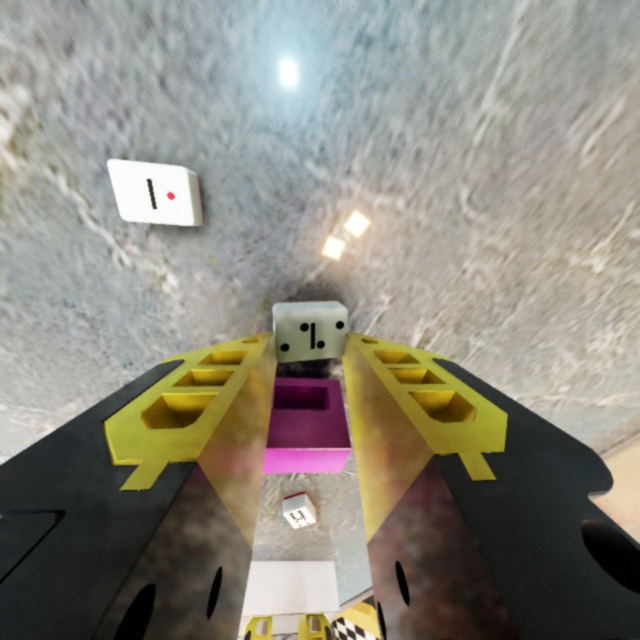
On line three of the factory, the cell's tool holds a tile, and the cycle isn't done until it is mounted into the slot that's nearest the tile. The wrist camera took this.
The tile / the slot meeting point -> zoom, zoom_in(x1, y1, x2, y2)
zoom_in(200, 290, 360, 450)
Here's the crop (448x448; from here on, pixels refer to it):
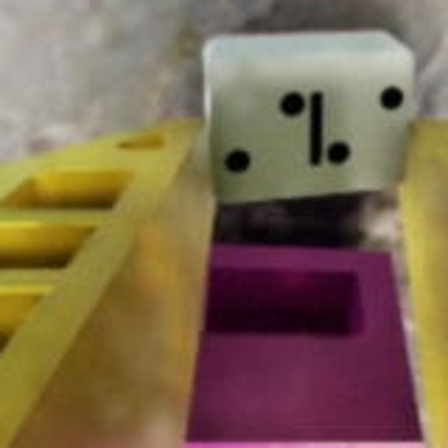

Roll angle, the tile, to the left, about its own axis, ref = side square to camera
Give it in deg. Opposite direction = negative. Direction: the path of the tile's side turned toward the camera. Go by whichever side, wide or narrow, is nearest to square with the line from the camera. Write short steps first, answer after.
Across its leading end, its midline runs from (211, 186) to (393, 170)
Square to the camera, that would run from (212, 177) to (397, 178)
So it's rolled about 12° to the right
=> -12

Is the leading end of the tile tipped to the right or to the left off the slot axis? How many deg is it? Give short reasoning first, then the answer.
Leading end at (305, 178)
20 mm back along its center line: (307, 53)
If it were straight, that would be at (323, 73)
The difference has a component of 19.2 px to the left
At about 7.13 px/mm, that's 19.2 / 7.13 = 2.7 mm
Its back end leans asin(2.7 / 20) = 8° that way, so its leading end points to the right
=> 8° right

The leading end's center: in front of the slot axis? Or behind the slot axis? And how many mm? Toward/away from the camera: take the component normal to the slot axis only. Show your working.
Leading end at (305, 178), slot at (284, 300)
Gap along the axis ≈ 34.1 mm
Pushed straight in, it lands at (284, 308)
Its miss has a component of 8.2 px toward the viewer
Scale that way ≈ 4.66 px/mm
Offset = 8.2 / 4.66 = 1.8 mm
=> 1.8 mm in front

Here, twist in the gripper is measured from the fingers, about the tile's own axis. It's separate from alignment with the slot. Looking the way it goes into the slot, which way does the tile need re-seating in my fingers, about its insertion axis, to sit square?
Clockwise

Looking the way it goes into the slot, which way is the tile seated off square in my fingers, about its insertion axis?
Counterclockwise

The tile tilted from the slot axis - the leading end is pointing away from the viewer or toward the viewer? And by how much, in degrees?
17° toward

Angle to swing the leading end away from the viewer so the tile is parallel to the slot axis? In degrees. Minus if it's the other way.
17

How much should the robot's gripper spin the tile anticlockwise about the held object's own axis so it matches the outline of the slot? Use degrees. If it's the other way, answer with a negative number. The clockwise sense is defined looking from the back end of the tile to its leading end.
-8

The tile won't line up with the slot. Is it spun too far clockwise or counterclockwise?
It's spun 8° too far counterclockwise.
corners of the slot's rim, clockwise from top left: (207, 266), (357, 271), (365, 335), (199, 332)
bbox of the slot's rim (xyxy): [199, 266, 365, 335]
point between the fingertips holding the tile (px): (309, 149)
